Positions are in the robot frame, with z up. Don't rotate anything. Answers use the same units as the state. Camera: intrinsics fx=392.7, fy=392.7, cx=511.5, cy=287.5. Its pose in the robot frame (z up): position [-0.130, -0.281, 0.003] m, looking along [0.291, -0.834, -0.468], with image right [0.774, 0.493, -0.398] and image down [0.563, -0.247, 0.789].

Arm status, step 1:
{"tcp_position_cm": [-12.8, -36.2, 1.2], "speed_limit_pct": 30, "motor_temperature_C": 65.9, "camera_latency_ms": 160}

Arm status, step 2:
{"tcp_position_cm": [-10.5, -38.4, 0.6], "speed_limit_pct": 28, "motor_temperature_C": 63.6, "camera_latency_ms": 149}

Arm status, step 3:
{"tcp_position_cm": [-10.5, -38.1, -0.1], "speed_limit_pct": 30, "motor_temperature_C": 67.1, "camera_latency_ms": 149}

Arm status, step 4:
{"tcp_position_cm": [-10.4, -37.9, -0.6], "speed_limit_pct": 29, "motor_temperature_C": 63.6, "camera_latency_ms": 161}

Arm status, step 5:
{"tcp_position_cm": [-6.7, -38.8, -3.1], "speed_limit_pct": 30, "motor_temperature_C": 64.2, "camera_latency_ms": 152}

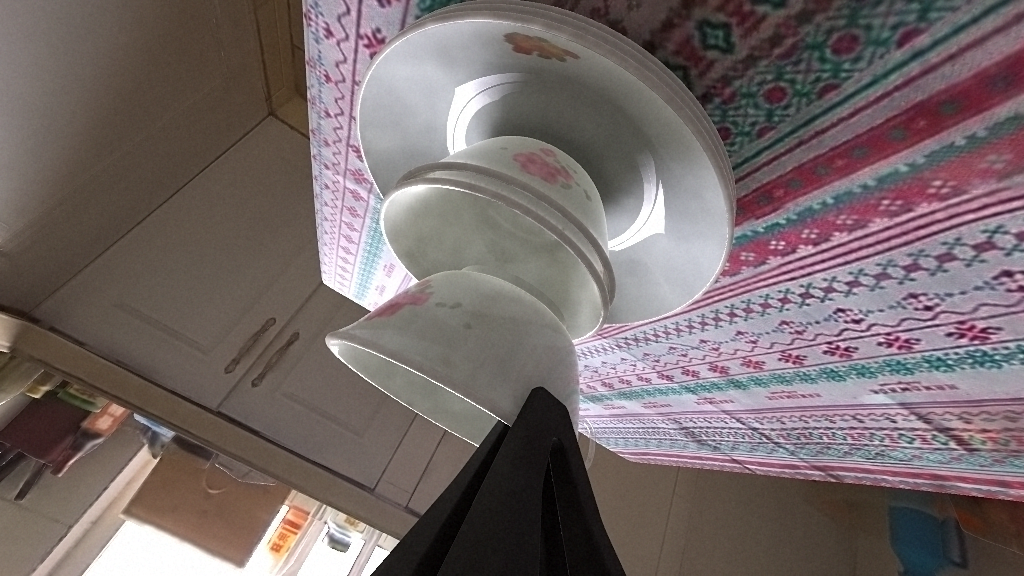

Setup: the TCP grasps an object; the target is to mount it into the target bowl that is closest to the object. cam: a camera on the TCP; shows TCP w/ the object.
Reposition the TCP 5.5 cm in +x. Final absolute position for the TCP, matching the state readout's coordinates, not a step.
[-1.2, -38.8, -3.1]
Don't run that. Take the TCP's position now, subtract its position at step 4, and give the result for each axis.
[3.7, -0.9, -2.5]
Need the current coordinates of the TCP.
[-6.7, -38.8, -3.1]
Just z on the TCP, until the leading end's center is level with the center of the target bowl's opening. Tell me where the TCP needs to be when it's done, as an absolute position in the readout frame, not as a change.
[-6.7, -38.8, -3.5]
